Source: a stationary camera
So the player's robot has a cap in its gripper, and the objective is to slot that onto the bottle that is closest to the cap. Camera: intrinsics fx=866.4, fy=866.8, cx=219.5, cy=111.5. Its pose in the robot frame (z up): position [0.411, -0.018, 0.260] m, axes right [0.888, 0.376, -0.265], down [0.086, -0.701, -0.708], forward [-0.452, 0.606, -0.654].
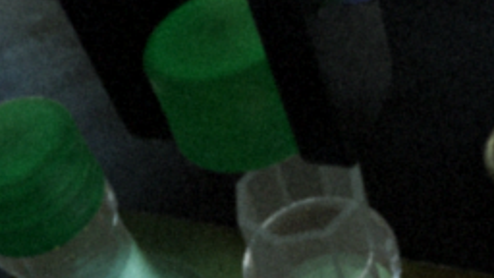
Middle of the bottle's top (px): (297,190)
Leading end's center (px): (257,120)
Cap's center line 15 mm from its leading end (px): (228,44)
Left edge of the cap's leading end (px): (181,147)
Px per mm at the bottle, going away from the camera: 5.0
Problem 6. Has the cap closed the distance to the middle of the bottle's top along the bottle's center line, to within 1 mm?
No
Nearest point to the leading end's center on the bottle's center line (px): (289,164)
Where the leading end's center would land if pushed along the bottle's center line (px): (266,145)
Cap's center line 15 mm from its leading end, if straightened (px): (232,46)
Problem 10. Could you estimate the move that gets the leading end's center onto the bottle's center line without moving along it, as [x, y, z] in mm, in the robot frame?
[8.2, -8.0, 0.0]
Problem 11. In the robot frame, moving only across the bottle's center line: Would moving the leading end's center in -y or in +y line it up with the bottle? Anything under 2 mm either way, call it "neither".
-y
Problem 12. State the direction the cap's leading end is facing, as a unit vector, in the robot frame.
[0.06, -0.03, -1.00]
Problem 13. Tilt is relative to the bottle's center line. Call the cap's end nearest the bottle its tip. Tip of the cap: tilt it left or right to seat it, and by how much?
Left by 2°
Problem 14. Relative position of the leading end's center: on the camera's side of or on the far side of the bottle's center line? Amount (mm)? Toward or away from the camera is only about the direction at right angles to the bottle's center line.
Far side, 11.2 mm
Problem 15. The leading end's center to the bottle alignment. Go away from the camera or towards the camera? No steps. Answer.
Towards
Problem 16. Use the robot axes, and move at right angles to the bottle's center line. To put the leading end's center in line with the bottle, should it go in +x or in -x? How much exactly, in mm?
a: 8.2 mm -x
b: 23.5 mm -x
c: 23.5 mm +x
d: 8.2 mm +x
d
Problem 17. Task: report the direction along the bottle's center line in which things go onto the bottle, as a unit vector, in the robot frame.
[0.00, 0.00, -1.00]
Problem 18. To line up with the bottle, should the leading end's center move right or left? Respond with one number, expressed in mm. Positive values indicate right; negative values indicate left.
2.5
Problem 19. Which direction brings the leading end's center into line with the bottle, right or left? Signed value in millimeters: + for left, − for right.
-2.5
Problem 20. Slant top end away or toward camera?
toward
